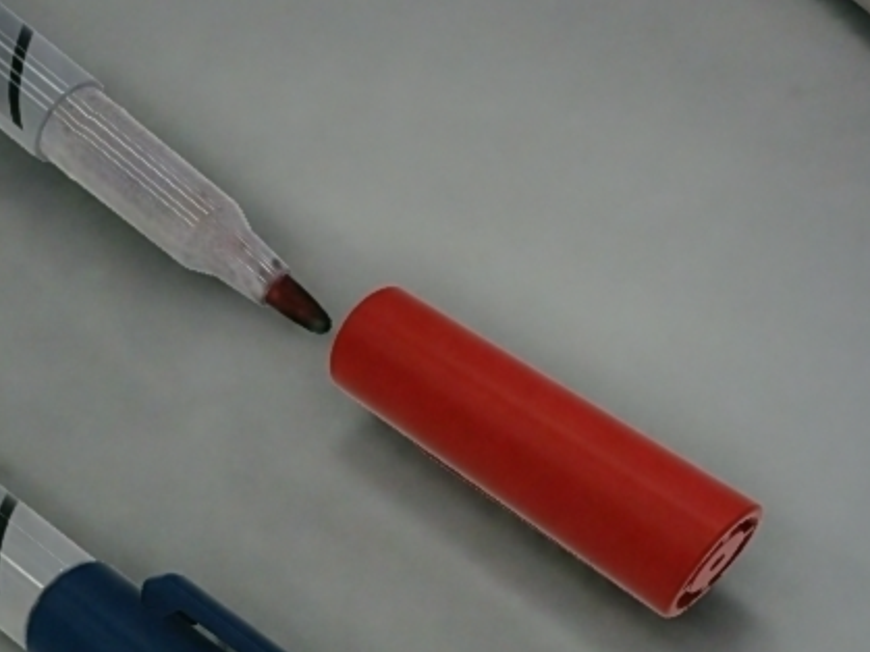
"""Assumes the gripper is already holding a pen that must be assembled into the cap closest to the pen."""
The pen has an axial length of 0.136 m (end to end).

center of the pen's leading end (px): [328, 330]
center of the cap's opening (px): [368, 337]
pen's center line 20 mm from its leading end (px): [183, 212]
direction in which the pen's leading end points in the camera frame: [0.70, 0.61, -0.37]

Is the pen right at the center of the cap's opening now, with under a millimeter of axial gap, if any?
no
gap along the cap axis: 9.3 mm
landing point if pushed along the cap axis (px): [398, 375]

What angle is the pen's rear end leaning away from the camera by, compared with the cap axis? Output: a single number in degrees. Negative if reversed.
-11

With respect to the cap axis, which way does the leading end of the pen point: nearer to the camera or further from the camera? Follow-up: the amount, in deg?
11° further

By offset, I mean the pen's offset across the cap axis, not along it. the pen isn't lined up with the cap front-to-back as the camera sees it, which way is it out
back, away from the camera

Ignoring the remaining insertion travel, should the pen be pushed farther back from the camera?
No.

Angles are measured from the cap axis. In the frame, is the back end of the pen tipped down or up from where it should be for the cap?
up

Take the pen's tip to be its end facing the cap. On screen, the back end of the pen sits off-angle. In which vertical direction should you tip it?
Down
